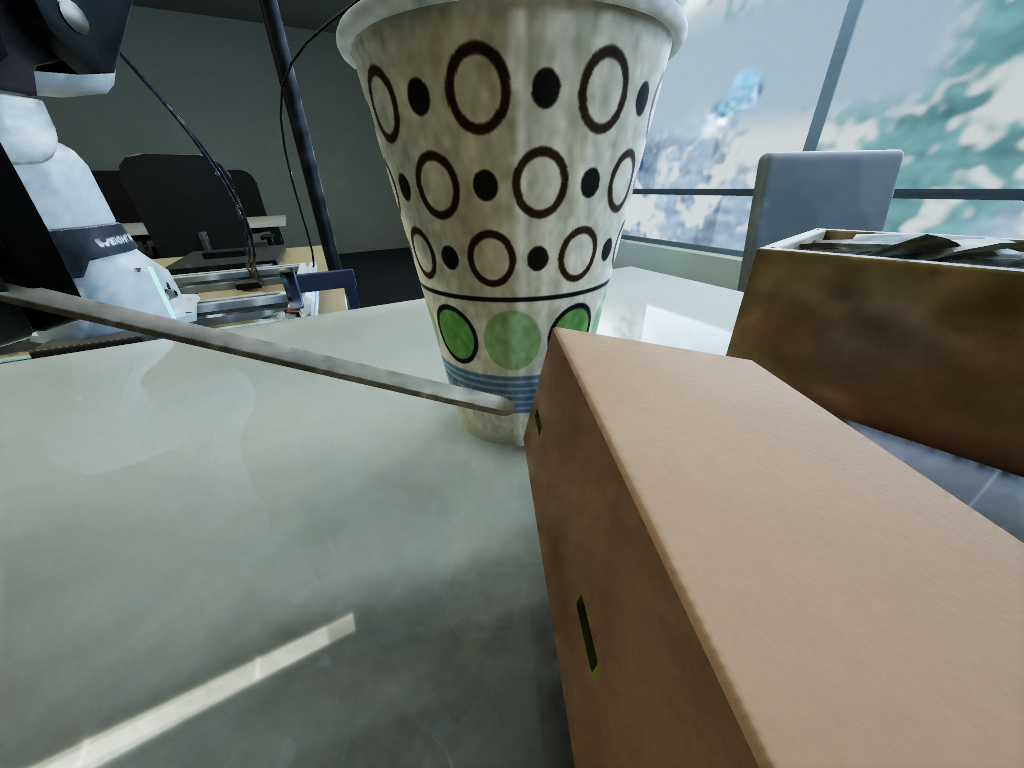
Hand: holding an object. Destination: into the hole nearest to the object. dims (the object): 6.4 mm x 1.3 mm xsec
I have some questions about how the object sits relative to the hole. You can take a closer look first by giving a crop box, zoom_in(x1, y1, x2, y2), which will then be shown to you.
zoom_in(350, 320, 580, 550)
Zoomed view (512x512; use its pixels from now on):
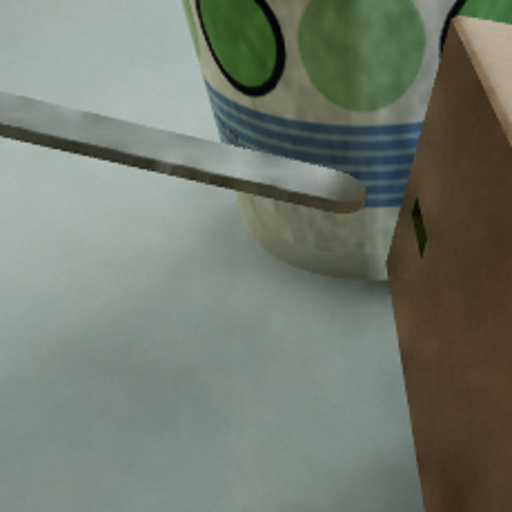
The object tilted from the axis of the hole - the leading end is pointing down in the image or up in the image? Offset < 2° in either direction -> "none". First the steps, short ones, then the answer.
Leading end at (365, 197)
20 mm back along its center line: (143, 146)
If it were straight, that would be at (138, 168)
The difference has a component of 22.5 px up in the image
At about 11.56 px/mm, that's 22.5 / 11.56 = 1.9 mm
Its rear end leans asin(1.9 / 20) = 5° that way, so its leading end points down in the image
=> down
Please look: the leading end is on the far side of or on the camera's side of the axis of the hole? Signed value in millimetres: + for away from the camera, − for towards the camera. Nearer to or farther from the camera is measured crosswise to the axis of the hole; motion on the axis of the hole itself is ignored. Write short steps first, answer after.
Leading end at (365, 197), hole at (418, 226)
Gap along the axis ≈ 6.3 mm
Pushed straight in, it lands at (433, 206)
Its miss has a component of 11.8 px towards the camera
Scale that way ≈ 2.64 px/mm
Offset = 11.8 / 2.64 = 4.5 mm
=> -4.5
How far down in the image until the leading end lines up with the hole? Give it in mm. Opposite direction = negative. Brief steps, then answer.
Leading end at (365, 197), hole at (418, 226)
Gap along the axis ≈ 6.3 mm
Pushed straight in, it lands at (433, 206)
Its miss has a component of 21.0 px up in the image
Scale that way ≈ 10.67 px/mm
Offset = 21.0 / 10.67 = 2.0 mm
=> +2.0
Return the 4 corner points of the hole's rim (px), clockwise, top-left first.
(416, 195), (427, 239), (421, 259), (411, 214)
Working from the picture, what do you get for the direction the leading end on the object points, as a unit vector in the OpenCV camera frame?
[0.96, 0.23, 0.13]
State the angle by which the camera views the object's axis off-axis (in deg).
81°
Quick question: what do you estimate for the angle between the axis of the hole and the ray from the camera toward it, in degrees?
76°
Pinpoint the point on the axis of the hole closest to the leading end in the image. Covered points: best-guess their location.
(354, 218)
